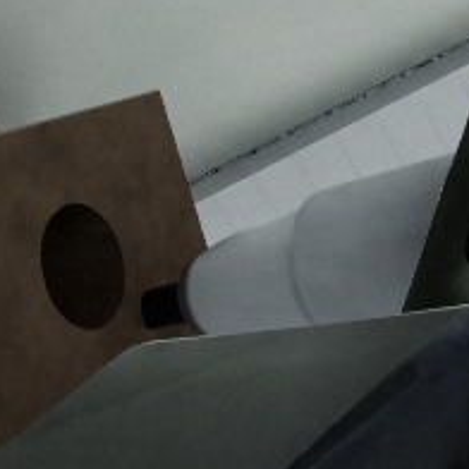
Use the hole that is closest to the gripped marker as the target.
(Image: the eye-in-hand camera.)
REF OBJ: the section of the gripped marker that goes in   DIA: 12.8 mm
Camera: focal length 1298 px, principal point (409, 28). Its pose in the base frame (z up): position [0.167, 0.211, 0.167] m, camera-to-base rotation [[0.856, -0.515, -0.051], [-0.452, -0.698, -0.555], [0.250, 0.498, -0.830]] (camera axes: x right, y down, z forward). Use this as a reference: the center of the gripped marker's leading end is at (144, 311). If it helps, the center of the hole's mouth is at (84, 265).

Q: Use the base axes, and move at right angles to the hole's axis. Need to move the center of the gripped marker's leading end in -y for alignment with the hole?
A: No

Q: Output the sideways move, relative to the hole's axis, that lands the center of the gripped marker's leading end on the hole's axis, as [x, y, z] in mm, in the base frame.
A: [-0.3, 9.9, 0.6]

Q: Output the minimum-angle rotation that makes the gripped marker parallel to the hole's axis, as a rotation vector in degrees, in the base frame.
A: [2, 4, -4]

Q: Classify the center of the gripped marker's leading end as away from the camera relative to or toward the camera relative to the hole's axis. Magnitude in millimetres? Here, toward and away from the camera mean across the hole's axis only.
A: Away, 7.5 mm

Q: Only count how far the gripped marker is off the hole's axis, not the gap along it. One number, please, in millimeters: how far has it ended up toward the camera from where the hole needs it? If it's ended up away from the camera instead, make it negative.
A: -7.5 mm

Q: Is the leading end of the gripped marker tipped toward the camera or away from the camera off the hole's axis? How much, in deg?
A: Away, 6°

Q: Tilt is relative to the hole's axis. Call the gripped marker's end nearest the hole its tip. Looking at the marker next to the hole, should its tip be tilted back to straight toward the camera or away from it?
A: Its tip should be tilted back toward the camera.

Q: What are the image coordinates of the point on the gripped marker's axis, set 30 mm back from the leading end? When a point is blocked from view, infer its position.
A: (361, 260)

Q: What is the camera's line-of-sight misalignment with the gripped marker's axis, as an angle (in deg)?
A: 47°

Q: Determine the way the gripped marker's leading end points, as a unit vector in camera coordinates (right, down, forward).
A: [-0.84, 0.28, 0.48]

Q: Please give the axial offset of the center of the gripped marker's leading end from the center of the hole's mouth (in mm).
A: 0.9 mm

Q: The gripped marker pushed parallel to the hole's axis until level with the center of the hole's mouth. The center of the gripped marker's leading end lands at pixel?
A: (137, 312)

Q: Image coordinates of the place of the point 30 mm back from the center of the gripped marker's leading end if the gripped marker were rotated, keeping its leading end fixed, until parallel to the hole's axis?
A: (376, 256)

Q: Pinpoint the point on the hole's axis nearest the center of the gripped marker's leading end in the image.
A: (91, 264)
